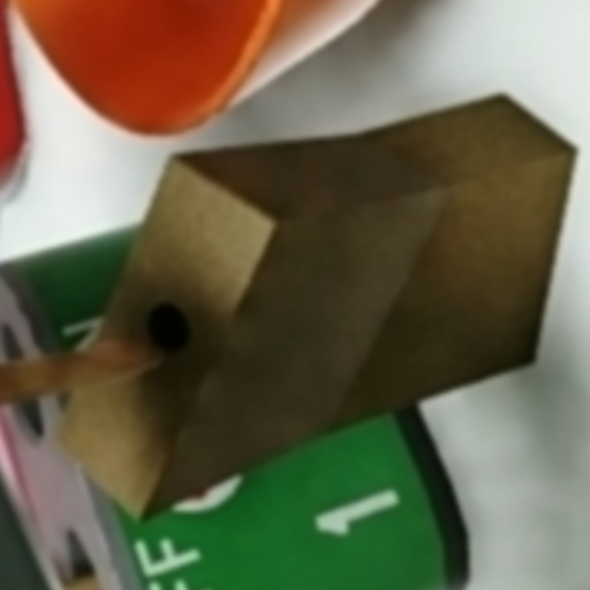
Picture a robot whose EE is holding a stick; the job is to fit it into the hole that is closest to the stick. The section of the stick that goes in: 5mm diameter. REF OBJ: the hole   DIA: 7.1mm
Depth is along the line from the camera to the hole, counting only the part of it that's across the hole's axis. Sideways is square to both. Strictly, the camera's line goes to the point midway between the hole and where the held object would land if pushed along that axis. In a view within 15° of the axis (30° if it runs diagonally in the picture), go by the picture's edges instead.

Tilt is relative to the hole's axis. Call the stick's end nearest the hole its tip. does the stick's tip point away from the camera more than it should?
yes
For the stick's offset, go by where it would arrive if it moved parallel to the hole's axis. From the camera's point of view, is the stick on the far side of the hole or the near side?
The far side
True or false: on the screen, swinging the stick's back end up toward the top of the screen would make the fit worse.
True
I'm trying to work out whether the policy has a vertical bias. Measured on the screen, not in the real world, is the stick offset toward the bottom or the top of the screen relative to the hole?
Bottom
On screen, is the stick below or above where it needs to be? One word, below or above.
below
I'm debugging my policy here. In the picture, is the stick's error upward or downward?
Downward
